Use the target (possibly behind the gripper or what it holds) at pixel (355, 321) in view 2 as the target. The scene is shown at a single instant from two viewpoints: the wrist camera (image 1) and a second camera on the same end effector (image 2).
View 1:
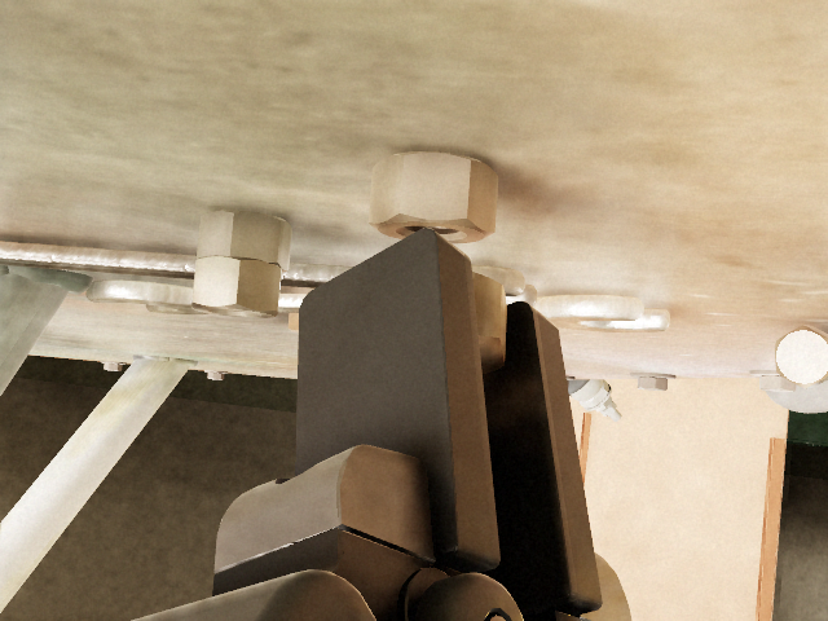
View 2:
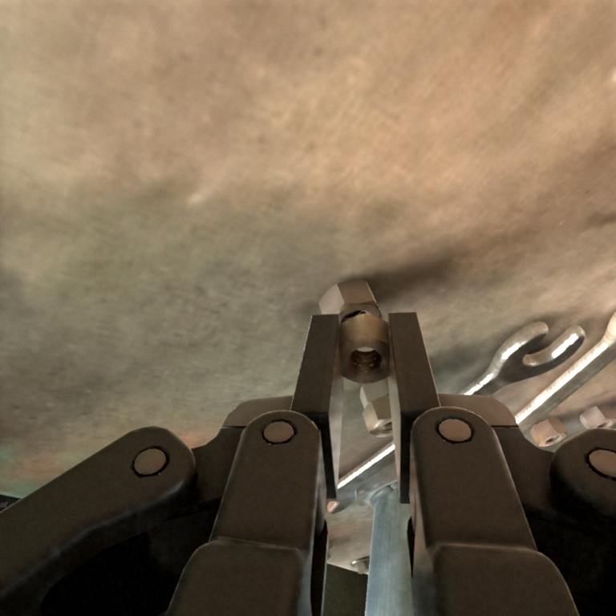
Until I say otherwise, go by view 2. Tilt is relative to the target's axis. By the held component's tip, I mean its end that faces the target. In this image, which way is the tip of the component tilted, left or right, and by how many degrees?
Right, 13 degrees

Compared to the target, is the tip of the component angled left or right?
Right.

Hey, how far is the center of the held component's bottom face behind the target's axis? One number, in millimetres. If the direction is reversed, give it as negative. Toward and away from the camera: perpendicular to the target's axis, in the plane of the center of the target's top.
-3.3

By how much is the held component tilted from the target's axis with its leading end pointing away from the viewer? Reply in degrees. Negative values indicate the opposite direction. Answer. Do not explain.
18

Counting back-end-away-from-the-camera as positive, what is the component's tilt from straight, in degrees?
-18 degrees
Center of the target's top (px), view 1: (431, 233)
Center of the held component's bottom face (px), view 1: (447, 296)
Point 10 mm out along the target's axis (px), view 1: (425, 311)
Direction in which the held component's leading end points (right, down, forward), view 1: [0.08, -0.87, 0.49]
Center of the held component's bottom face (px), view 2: (365, 338)
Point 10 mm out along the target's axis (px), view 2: (367, 351)
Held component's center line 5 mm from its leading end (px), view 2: (365, 351)
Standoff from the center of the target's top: 8.2 mm
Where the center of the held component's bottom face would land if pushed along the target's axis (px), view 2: (355, 313)
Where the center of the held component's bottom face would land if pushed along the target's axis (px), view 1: (452, 231)
